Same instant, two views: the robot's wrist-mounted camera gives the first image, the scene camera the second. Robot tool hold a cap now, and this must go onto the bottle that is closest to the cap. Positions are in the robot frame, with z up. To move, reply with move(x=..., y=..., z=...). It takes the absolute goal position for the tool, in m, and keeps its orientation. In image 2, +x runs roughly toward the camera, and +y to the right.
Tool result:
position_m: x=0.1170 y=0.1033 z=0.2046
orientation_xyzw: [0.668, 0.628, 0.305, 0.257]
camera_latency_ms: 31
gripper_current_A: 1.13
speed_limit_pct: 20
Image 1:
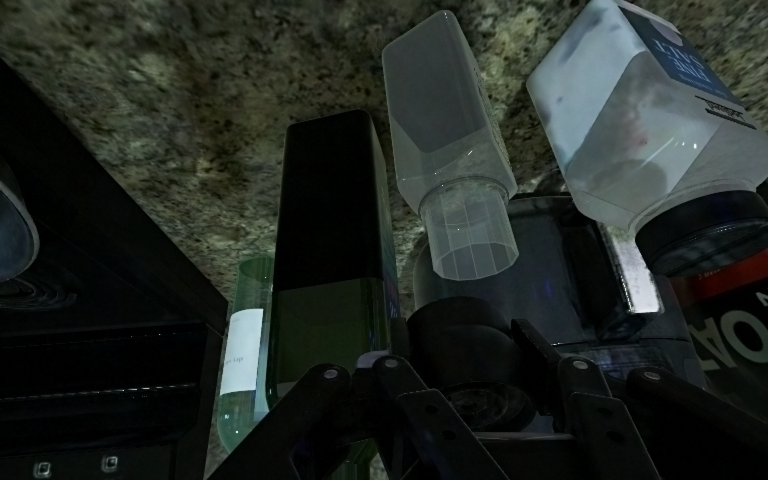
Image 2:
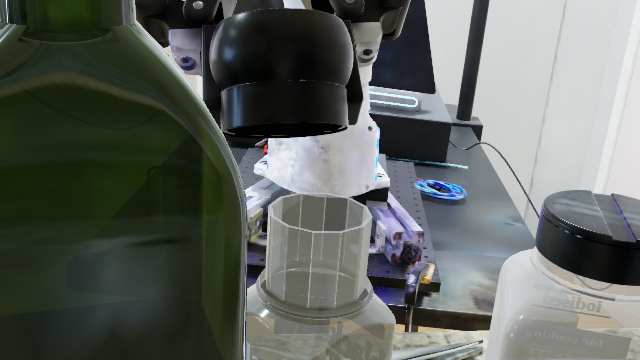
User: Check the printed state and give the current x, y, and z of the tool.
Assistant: x=0.1170 y=0.1033 z=0.2046

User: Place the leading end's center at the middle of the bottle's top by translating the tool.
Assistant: move(x=0.1146, y=0.1192, z=0.1714)

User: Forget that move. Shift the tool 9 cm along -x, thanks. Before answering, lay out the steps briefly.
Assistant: Now at x=0.1170 y=0.1033 z=0.2046
Move by x=-0.0900 y=0.0000 z=0.0000
x: 0.1170 - 0.0900 = 0.0270
y: 0.1033 + 0.0000 = 0.1033
z: 0.2046 + 0.0000 = 0.2046
Answer: move(x=0.0270, y=0.1033, z=0.2046)
